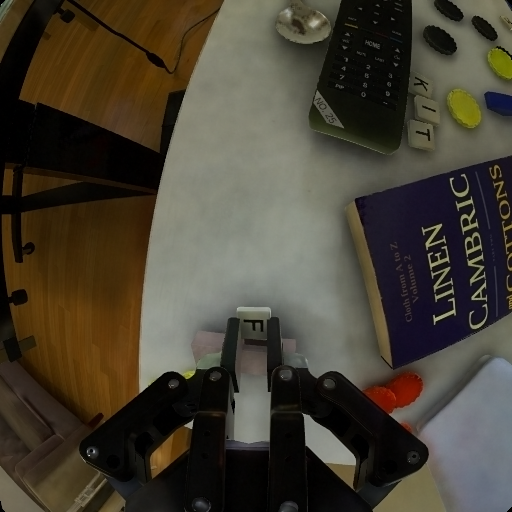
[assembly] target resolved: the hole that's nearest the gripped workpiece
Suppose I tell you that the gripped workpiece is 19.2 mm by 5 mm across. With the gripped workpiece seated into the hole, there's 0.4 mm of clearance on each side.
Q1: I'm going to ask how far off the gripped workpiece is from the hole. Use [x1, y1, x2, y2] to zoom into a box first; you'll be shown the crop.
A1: [210, 290, 310, 390]
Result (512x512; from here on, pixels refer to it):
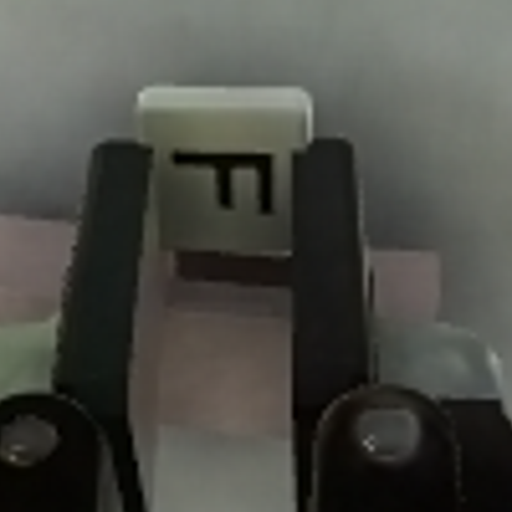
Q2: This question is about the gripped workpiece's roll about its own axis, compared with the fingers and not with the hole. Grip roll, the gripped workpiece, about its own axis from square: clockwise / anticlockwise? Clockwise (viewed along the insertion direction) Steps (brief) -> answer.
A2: Across its leading end, its midline runs from (145, 240) to (310, 246)
Square in the fingers, that would run from (144, 244) to (310, 242)
So it's rolled about 5° clockwise
Answer: Clockwise
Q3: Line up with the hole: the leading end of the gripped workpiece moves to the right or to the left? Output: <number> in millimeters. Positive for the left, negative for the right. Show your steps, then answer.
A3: Leading end at (227, 244), hole at (248, 269)
Gap along the axis ≈ 9.4 mm
Pushed straight in, it lands at (230, 302)
Its miss has a component of 19.9 px to the left
Scale that way ≈ 8.26 px/mm
Offset = 19.9 / 8.26 = 2.4 mm
Answer: -2.4
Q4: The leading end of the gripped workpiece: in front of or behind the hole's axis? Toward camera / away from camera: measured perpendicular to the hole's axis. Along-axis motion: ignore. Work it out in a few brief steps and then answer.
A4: Leading end at (227, 244), hole at (248, 269)
Gap along the axis ≈ 9.4 mm
Pushed straight in, it lands at (230, 302)
Its miss has a component of 32.2 px toward the viewer
Scale that way ≈ 5.48 px/mm
Offset = 32.2 / 5.48 = 5.9 mm
Answer: In front
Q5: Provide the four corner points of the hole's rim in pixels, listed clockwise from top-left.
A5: (174, 247), (332, 260), (327, 291), (164, 277)
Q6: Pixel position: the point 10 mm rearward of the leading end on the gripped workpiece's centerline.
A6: (224, 169)
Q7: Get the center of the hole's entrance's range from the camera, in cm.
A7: 15.9 cm
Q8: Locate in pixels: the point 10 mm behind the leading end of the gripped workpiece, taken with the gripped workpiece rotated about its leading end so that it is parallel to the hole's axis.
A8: (224, 176)
